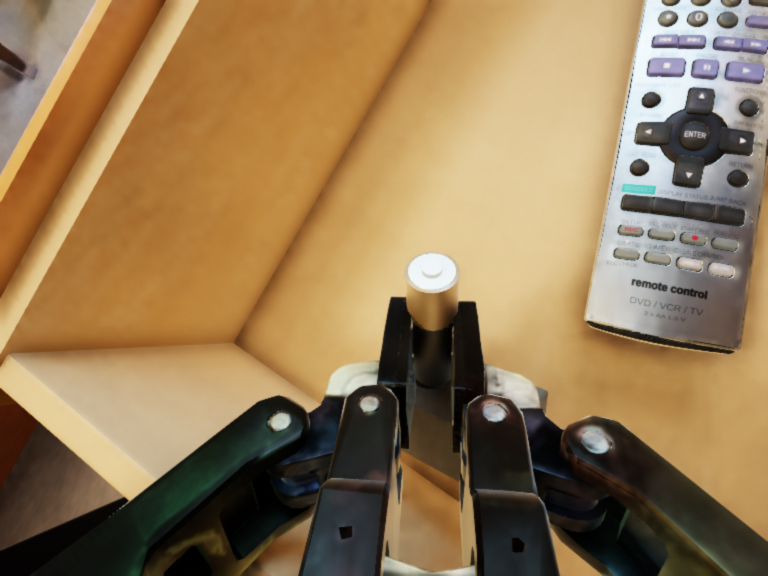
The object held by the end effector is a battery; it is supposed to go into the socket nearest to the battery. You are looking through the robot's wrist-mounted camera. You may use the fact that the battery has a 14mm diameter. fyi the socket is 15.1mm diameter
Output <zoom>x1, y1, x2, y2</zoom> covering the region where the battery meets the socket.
<zoom>320, 200, 560, 440</zoom>
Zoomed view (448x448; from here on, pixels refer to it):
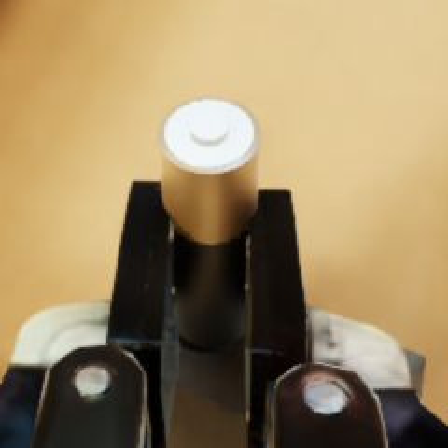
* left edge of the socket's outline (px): (166, 325)
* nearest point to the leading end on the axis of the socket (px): (209, 312)
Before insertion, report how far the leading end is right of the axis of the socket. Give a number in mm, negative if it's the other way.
0.3
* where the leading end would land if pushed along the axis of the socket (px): (211, 326)
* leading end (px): (211, 313)
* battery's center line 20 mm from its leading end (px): (210, 248)
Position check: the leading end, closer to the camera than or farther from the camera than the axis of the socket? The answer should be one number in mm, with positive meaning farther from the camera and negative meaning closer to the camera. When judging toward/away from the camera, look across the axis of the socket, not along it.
-0.3
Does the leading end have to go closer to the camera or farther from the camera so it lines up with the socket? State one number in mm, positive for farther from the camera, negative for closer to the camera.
0.3
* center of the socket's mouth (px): (209, 325)
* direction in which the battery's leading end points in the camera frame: [0.08, 0.64, 0.76]
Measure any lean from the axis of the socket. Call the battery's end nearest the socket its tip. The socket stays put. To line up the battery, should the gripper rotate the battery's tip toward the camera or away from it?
Rotate the tip 22.6° toward the camera.
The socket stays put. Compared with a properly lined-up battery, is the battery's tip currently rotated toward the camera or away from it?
The tip is rotated 22.6° away from the camera.
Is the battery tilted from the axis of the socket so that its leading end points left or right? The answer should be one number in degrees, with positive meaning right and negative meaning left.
-0.4
